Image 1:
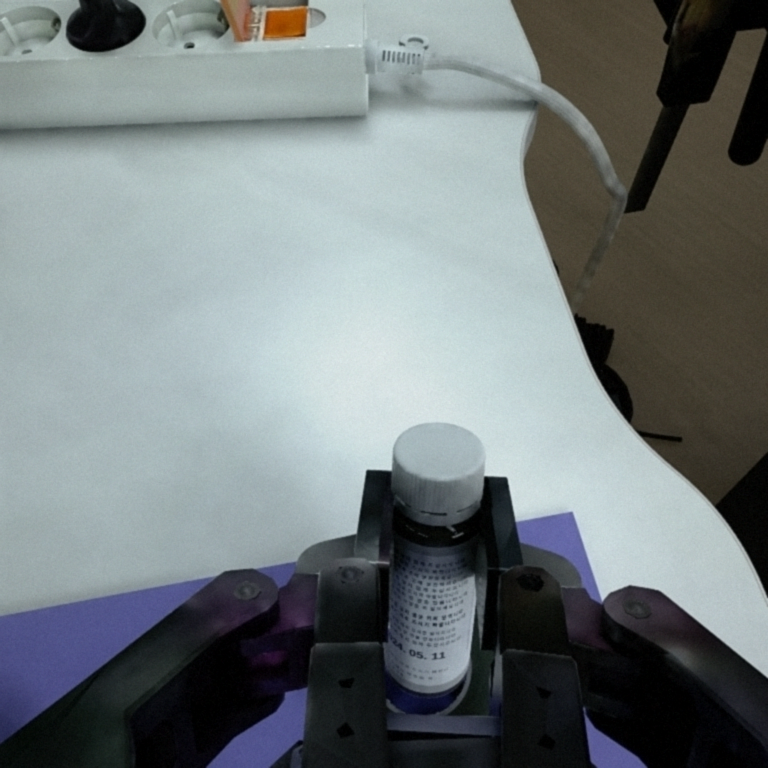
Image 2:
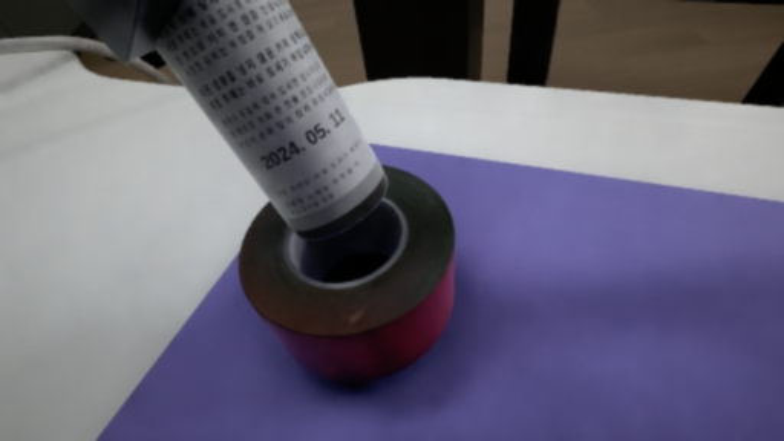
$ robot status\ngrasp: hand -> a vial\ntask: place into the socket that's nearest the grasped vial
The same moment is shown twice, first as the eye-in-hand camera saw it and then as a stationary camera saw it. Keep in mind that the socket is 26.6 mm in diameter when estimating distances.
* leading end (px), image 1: (426, 663)
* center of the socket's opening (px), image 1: (420, 665)
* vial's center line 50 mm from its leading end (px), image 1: (434, 537)
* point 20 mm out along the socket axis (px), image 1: (420, 652)
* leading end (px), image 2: (344, 208)
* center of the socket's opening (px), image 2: (344, 234)
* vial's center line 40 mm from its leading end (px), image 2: (230, 35)
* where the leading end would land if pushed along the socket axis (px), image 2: (350, 231)
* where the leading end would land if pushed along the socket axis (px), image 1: (426, 667)

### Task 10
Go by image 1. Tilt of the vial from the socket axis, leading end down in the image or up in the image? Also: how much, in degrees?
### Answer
down, 25.9°

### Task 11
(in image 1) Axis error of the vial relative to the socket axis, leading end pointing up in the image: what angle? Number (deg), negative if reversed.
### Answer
-25.9

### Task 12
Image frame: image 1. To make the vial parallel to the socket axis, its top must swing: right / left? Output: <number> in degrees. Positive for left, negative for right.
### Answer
2.5

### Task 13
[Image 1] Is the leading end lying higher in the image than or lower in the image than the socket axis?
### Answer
lower
